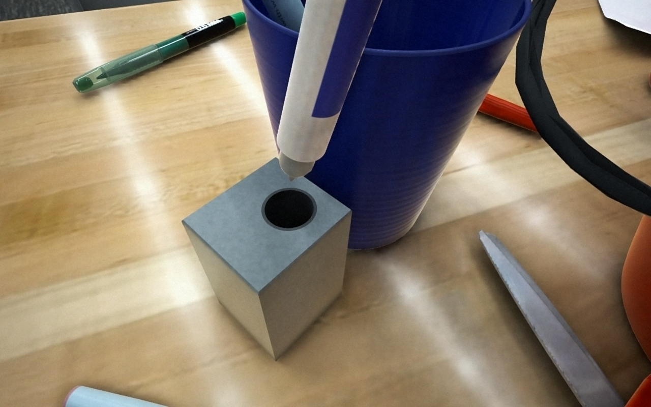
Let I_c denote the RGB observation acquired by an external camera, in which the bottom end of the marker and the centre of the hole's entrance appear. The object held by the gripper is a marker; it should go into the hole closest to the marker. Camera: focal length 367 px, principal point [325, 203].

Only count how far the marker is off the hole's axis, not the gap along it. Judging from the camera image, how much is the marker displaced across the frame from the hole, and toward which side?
1.0 mm toward the right

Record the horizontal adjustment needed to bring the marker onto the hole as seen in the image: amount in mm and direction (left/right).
1.0 mm left

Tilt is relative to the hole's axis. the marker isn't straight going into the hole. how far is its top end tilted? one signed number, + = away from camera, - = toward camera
-8°

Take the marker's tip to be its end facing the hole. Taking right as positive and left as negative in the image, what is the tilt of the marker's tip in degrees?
-12°

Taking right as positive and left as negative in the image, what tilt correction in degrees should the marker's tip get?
12°
